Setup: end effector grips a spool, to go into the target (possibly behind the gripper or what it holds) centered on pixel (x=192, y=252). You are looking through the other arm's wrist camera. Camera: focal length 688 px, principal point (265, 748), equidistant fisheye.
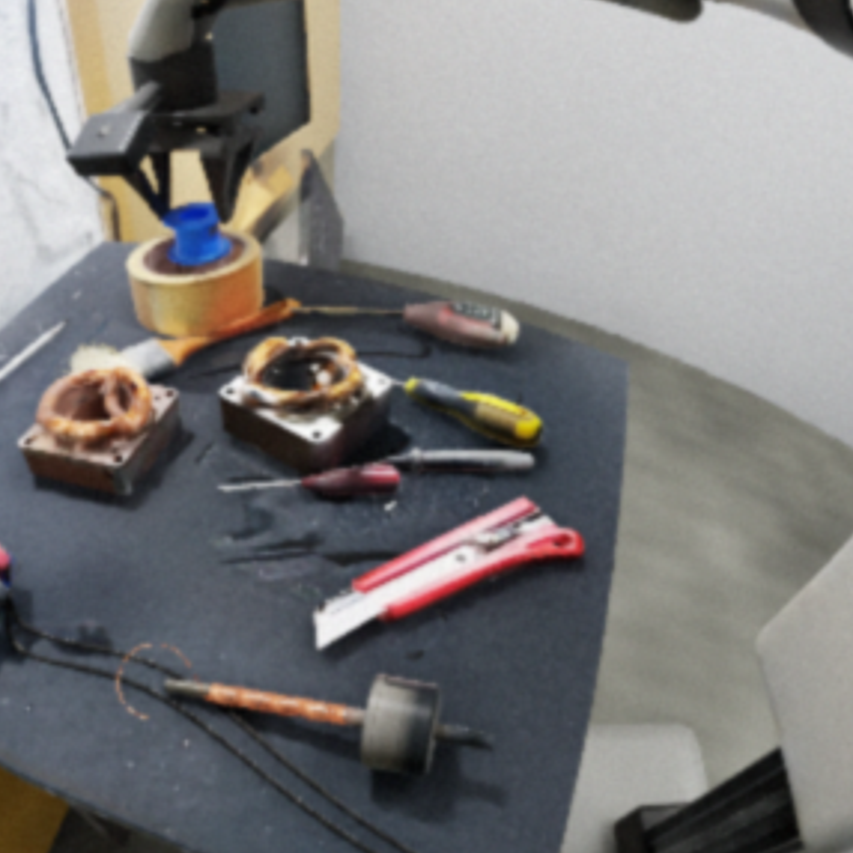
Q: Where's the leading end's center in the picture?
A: (199, 250)

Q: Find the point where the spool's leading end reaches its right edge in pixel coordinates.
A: (231, 246)

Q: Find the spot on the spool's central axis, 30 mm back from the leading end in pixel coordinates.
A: (195, 218)

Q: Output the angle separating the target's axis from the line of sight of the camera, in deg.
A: 63 degrees

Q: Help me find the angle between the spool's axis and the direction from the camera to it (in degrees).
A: 63 degrees

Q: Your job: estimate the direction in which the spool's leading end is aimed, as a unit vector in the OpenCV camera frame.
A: [0.06, 0.36, 0.93]

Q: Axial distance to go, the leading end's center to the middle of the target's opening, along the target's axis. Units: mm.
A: Hard to tell from this far: roughly 0 to 16 mm. A closer look would help.

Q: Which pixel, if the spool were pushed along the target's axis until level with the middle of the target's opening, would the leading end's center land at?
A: (199, 251)
